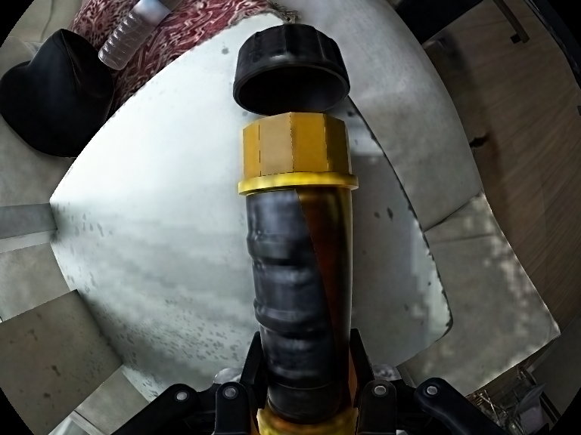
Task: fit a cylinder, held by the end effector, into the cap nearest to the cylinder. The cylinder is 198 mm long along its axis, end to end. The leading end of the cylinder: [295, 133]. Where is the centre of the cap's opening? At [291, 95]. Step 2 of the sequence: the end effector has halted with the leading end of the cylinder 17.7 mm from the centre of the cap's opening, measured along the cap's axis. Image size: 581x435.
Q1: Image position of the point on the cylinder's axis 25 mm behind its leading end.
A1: [298, 189]
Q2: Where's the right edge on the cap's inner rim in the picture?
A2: [344, 93]
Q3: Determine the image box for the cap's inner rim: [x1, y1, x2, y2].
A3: [239, 66, 345, 115]
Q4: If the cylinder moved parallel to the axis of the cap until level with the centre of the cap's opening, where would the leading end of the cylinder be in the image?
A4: [292, 98]
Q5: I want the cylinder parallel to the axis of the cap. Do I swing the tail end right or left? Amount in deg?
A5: 0.7° right
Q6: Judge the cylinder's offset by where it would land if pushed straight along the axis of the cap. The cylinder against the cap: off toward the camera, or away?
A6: away
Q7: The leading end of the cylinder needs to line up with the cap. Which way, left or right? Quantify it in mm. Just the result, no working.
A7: 0.1 mm left
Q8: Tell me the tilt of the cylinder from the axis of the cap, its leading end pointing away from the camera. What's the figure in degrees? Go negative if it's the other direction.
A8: 0.4
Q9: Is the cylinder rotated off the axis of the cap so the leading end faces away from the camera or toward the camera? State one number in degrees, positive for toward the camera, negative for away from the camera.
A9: -0.4
